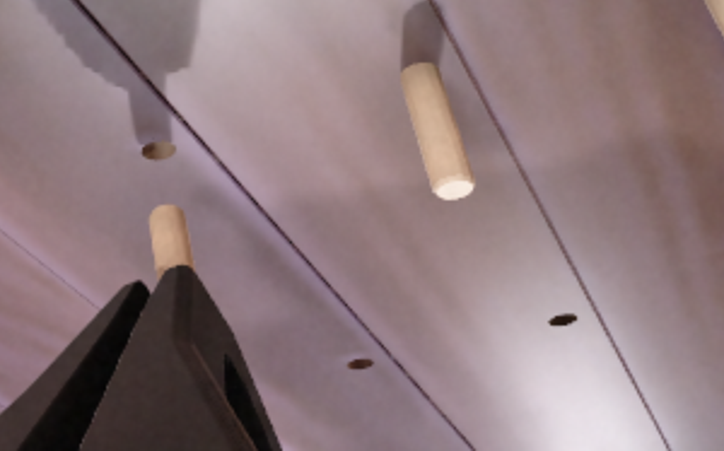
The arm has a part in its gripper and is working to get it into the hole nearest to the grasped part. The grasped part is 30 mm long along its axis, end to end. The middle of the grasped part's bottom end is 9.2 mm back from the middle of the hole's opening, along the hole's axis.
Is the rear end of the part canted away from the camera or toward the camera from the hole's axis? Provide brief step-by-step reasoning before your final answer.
If it were straight, the part would be seen about 60° from end-on
It's seen about 51° from end-on
Its rear end leans 60 - 51 = 9° toward the camera, so its leading end points away from the camera
=> toward
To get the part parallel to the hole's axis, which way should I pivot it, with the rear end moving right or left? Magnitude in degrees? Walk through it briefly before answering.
Leading end at [166, 214]
10 mm back along its center line: [175, 267]
If it were straight, that would be at [173, 273]
The difference has a component of 2.2 px right
At about 6.83 px/mm, that's 2.2 / 6.83 = 0.3 mm
Its rear end leans asin(0.3 / 10) = 2° that way, so its leading end points left
=> left, 2°
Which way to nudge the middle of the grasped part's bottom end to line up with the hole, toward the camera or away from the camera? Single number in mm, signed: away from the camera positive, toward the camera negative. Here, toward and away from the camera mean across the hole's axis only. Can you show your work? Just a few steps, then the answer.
Leading end at [166, 214], hole at [158, 150]
Gap along the axis ≈ 9.2 mm
Pushed straight in, it lands at [160, 163]
Its miss has a component of 12.5 px away from the camera
Scale that way ≈ 3.47 px/mm
Offset = 12.5 / 3.47 = 3.6 mm
=> -3.6
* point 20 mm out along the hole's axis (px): [172, 267]
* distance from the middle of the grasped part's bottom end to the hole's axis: 3.6 mm
